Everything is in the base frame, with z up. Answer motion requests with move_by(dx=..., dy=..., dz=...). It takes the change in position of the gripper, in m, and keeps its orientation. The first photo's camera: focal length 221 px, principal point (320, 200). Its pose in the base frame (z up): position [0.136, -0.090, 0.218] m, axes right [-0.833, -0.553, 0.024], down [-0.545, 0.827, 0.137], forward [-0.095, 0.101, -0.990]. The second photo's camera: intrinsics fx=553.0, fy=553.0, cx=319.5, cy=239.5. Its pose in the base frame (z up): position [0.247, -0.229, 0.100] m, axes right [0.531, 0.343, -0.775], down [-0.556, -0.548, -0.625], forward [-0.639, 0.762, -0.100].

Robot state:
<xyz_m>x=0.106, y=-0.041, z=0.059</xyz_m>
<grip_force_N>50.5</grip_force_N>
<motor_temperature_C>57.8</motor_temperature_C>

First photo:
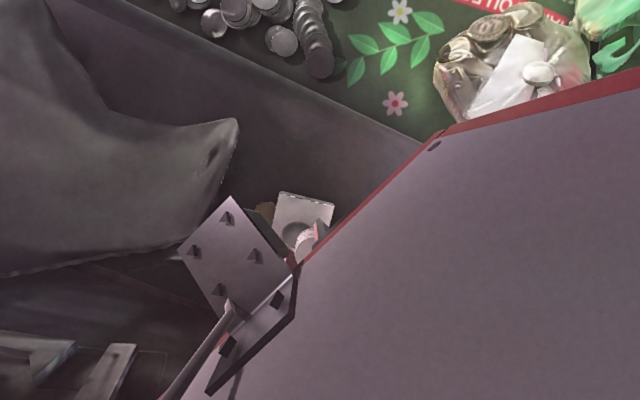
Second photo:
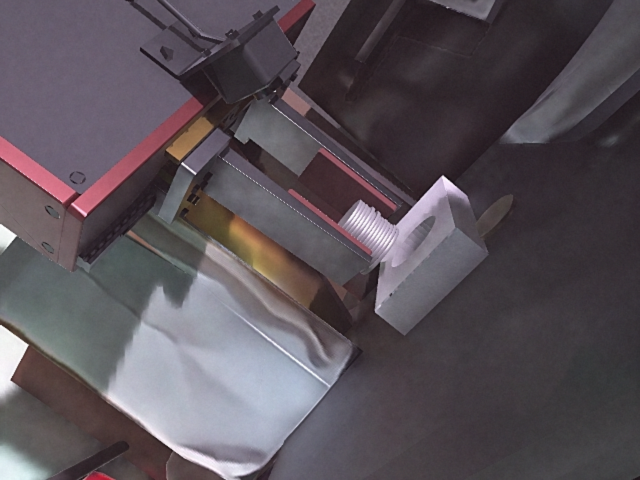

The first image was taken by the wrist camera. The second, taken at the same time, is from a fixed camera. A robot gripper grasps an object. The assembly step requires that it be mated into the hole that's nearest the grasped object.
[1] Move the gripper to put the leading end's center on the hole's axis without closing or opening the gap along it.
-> move_by(dx=0.012, dy=0.005, dz=0.000)
